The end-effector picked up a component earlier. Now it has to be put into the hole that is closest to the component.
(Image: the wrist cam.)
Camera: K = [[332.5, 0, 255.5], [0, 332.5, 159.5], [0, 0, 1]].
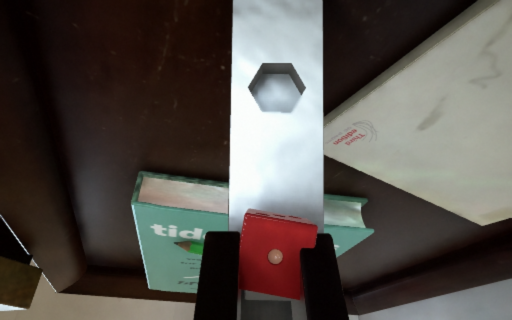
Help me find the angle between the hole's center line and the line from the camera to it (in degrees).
13.5°

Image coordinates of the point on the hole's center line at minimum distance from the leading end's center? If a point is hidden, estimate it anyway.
(276, 276)

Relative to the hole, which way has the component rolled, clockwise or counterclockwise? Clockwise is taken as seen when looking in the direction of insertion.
clockwise

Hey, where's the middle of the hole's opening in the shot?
(275, 268)

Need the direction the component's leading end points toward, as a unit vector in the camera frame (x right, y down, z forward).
[0.01, 0.08, 1.00]

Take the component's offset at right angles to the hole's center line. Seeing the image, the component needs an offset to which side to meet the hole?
The right

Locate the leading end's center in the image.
(272, 243)

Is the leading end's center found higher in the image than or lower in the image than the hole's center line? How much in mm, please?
higher, 7.6 mm

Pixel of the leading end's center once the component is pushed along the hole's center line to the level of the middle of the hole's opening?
(271, 238)

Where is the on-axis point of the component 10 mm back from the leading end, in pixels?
(274, 252)

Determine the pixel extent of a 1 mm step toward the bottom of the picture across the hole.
3.9

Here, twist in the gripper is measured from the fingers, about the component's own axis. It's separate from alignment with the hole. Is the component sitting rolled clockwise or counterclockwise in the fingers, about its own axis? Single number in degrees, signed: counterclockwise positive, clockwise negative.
-9.7

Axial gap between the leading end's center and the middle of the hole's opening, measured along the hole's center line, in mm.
Hard to tell when looking along the axis: roughly 5 to 16 mm. A look from the side would settle it.
